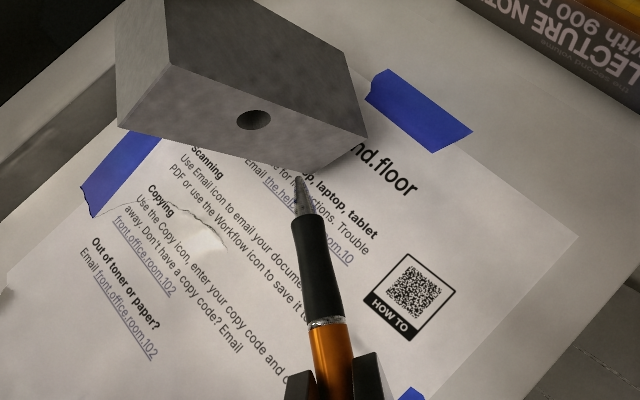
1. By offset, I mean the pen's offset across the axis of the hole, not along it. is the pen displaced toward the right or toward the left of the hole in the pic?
toward the right
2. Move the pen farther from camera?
Yes
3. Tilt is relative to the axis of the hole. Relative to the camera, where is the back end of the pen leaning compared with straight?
Toward the camera
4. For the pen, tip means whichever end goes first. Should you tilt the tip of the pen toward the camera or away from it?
toward
